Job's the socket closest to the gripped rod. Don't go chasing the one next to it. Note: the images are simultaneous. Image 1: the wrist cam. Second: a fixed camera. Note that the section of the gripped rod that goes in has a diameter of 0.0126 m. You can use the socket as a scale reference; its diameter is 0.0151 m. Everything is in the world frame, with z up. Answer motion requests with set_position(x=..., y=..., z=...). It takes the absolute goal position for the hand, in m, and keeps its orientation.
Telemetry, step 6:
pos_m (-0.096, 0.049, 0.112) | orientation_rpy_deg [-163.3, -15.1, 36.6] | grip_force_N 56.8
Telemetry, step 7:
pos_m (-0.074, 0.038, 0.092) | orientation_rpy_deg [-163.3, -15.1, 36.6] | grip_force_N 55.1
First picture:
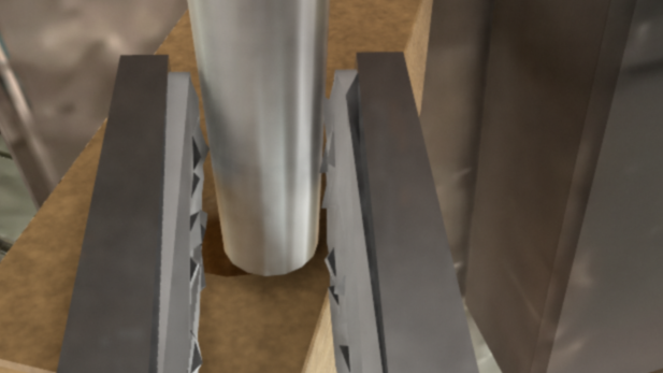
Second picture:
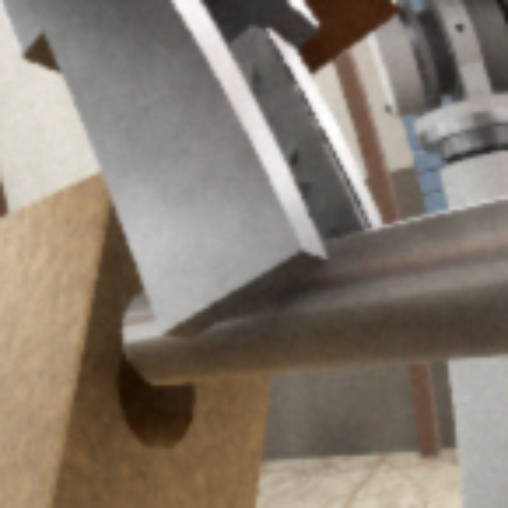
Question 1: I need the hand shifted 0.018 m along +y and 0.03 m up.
set_position(x=-0.074, y=0.056, z=0.122)

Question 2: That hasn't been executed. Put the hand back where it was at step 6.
set_position(x=-0.096, y=0.049, z=0.112)
